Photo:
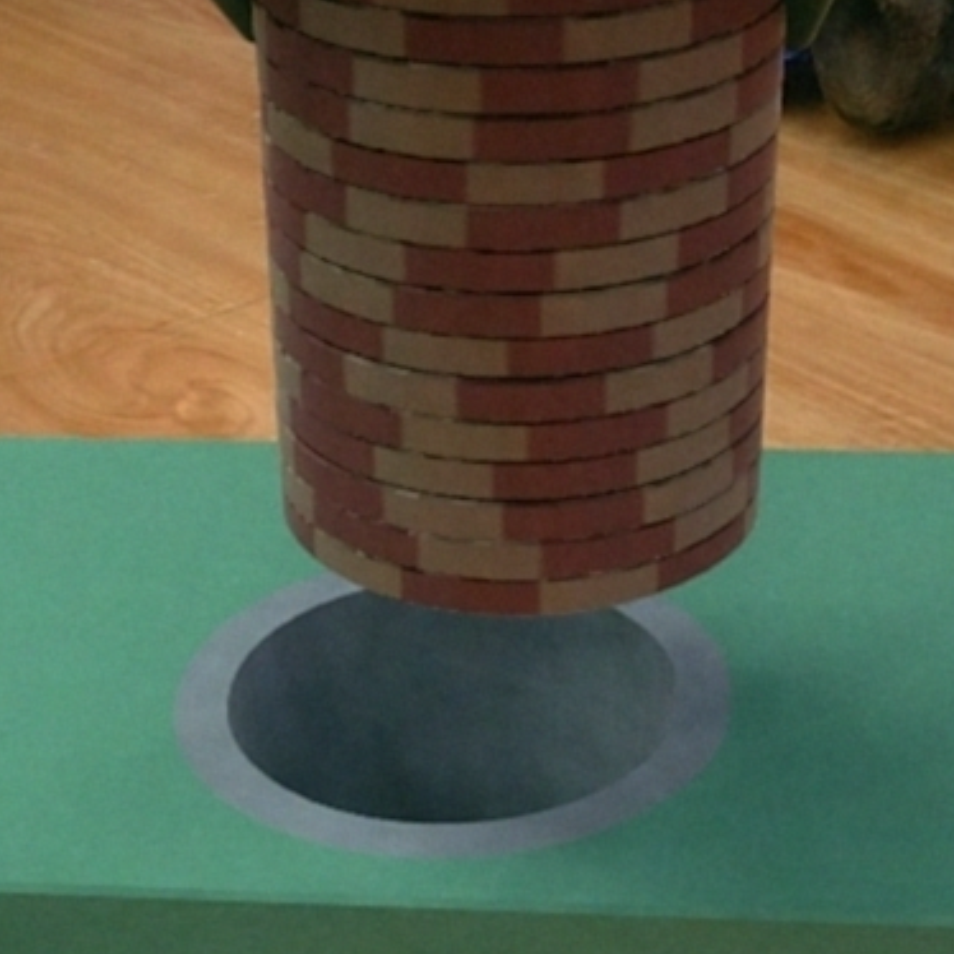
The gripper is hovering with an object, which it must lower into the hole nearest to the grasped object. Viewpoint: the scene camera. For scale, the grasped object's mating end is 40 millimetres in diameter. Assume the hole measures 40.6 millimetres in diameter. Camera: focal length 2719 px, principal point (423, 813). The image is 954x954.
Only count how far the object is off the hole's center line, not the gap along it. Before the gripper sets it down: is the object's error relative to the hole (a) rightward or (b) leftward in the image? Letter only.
a
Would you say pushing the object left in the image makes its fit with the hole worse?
No
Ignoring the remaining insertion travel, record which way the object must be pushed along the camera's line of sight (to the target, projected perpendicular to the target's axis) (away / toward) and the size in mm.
Away, 5 mm
